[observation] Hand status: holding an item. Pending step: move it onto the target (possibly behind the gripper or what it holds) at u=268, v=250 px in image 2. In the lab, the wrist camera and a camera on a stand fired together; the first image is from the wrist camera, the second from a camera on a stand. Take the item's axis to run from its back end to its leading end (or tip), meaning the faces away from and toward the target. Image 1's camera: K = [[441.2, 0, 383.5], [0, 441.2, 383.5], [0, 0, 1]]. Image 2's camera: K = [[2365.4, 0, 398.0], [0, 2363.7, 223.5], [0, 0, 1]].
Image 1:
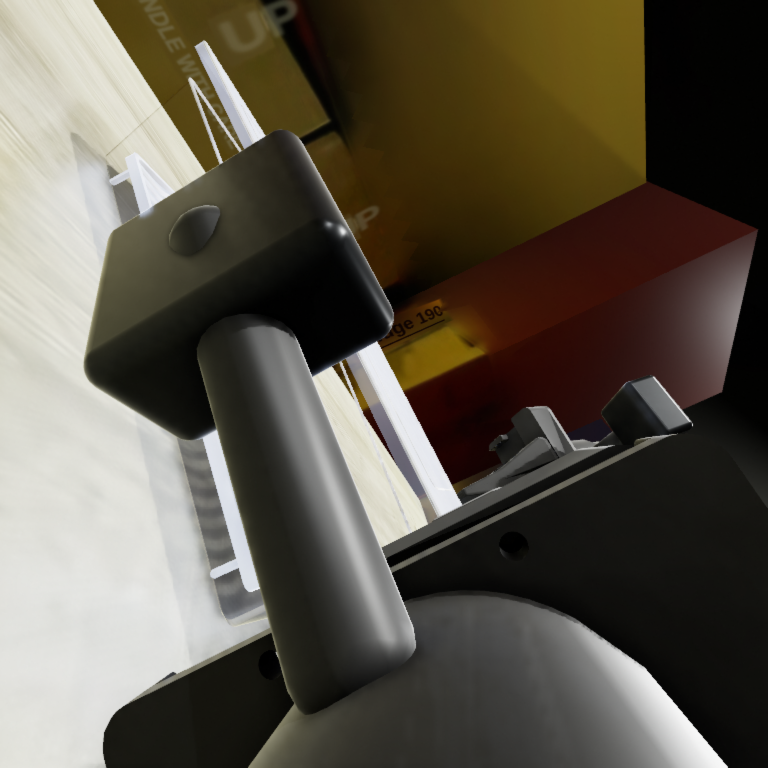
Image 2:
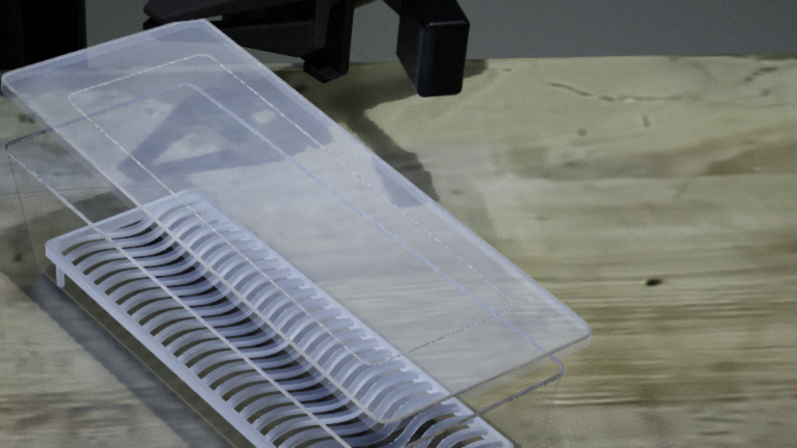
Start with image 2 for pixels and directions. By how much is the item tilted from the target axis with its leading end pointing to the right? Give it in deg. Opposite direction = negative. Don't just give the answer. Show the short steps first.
Leading end at (279, 207)
10 mm back along its center line: (280, 188)
If it were straight, that would be at (279, 188)
The difference has a component of 1.2 px to the right
At about 2.36 px/mm, that's 1.2 / 2.36 = 0.5 mm
Its back end leans asin(0.5 / 10) = 3° that way, so its leading end points to the left
Answer: -3
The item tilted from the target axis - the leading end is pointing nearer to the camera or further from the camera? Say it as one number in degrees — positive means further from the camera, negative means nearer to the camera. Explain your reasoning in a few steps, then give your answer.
Leading end at (279, 207)
10 mm back along its center line: (280, 188)
If it were straight, that would be at (279, 188)
The difference has a component of 0.3 px nearer to the camera
At about 1.29 px/mm, that's 0.3 / 1.29 = 0.2 mm
Its back end leans asin(0.2 / 10) = 1° that way, so its leading end points further from the camera
Answer: 1
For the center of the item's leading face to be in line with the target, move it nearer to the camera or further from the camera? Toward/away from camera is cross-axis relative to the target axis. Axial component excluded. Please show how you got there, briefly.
Image 2: leading end at (279, 207), target at (268, 250)
Image 1: leading end at (335, 300), target at (307, 319)
Let g be the gap along the axis, d the offset away from image 2's camera, and s the offset to the right in image 2
s ≈ 4.4 mm
In image 2 it looks 18.5 mm out along the axis: 0.82 g + 0.57 d = 18.5
In image 1 it looks 17.8 mm out along the axis: 0.98 g - 0.16 d - 0.07 s = 17.8
Solving: g = 19.3 mm, d = 4.8 mm
Answer: nearer
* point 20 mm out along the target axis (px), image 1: (339, 303)
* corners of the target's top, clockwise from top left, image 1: (186, 70), (273, 197), (422, 558), (383, 594)
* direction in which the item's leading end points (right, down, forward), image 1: [-0.87, 0.48, 0.09]
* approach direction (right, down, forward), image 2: [-0.04, 0.83, 0.56]
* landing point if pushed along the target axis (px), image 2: (278, 244)
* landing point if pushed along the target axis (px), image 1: (303, 316)
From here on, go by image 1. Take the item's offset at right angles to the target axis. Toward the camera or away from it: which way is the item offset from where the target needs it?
Toward
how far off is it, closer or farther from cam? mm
closer, 6.2 mm
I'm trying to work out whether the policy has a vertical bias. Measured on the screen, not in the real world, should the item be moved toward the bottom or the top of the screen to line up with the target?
Bottom
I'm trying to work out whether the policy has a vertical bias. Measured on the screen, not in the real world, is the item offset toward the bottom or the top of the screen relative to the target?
Top
